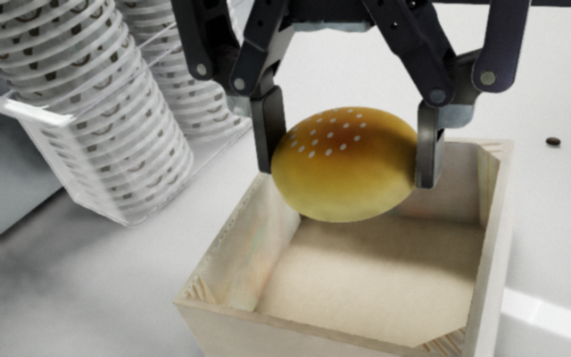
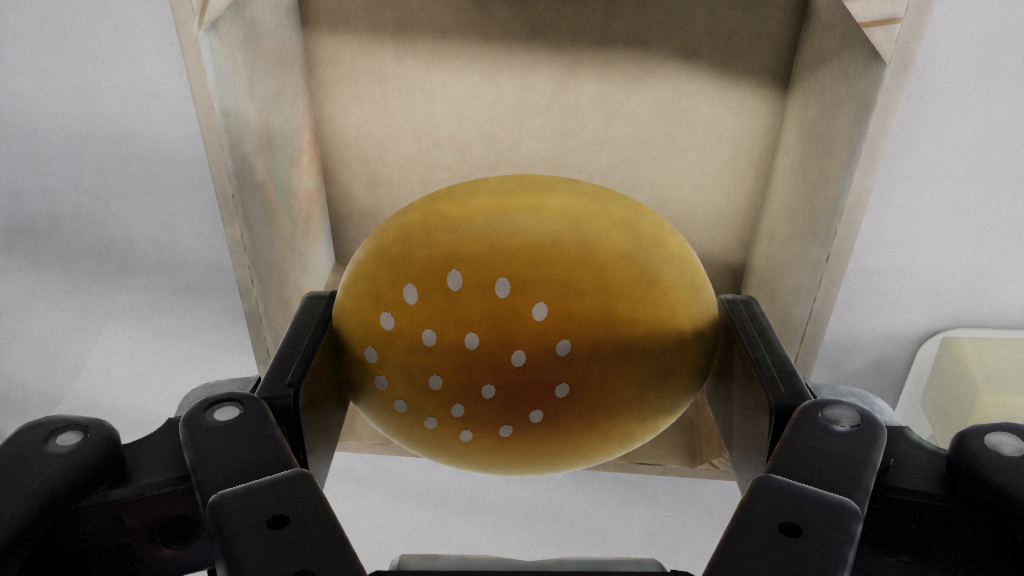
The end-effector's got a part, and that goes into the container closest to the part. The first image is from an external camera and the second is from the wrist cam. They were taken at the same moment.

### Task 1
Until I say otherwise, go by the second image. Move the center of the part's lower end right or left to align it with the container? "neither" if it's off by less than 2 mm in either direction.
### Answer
neither

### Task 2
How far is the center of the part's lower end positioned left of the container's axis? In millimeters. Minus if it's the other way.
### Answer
-0.5

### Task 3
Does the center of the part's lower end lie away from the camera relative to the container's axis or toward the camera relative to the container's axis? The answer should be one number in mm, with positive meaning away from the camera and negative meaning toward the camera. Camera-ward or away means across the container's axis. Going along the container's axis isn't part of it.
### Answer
-6.2

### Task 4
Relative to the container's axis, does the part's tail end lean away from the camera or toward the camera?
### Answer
away

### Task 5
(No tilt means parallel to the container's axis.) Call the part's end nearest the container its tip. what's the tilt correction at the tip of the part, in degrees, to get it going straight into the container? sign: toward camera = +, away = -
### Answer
-2°

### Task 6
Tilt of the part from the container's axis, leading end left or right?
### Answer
left

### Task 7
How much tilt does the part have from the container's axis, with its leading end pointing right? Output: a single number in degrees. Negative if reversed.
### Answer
-5

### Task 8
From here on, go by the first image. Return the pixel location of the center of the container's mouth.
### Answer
(351, 217)

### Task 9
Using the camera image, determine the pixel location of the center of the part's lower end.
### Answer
(347, 168)

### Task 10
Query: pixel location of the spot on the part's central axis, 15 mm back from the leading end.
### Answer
(343, 143)

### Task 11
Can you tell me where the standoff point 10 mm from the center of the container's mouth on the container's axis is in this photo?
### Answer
(347, 202)

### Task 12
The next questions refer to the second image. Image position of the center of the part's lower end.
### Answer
(523, 323)

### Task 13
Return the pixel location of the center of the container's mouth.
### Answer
(527, 264)

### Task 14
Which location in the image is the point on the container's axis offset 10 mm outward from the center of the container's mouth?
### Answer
(524, 294)

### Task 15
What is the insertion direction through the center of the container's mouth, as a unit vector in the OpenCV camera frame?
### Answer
[0.08, -0.63, 0.77]

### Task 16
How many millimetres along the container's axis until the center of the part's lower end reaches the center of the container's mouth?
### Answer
25.8 mm

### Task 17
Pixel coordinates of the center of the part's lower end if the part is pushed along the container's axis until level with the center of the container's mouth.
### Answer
(532, 241)

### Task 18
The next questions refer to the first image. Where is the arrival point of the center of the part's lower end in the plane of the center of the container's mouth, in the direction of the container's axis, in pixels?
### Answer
(356, 208)

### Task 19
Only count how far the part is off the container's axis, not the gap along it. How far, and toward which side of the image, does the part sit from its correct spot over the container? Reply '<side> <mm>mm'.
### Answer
right 3.6mm

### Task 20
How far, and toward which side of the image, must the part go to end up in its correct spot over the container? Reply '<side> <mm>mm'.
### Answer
left 3.6mm

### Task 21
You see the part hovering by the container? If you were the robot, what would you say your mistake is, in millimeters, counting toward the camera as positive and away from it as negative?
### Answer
-5.1 mm

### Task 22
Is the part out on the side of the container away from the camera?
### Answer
Yes
